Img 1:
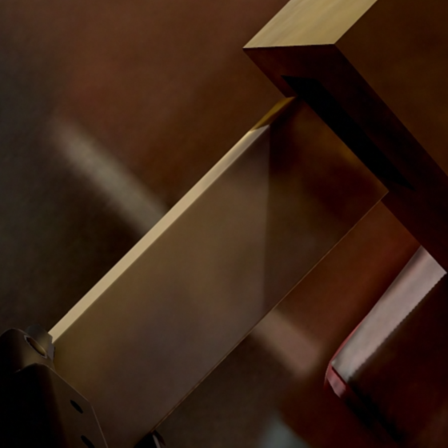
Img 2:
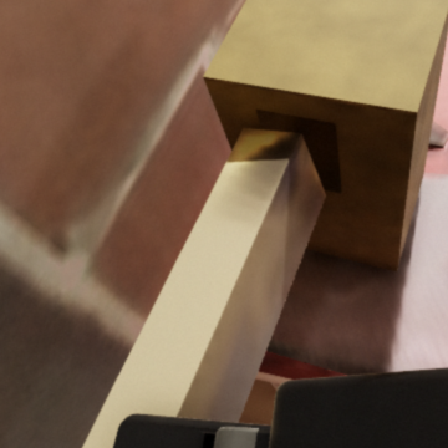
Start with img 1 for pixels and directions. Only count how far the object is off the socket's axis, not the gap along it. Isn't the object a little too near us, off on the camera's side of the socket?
No
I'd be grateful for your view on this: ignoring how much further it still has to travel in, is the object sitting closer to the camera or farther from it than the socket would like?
farther
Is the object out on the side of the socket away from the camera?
Yes
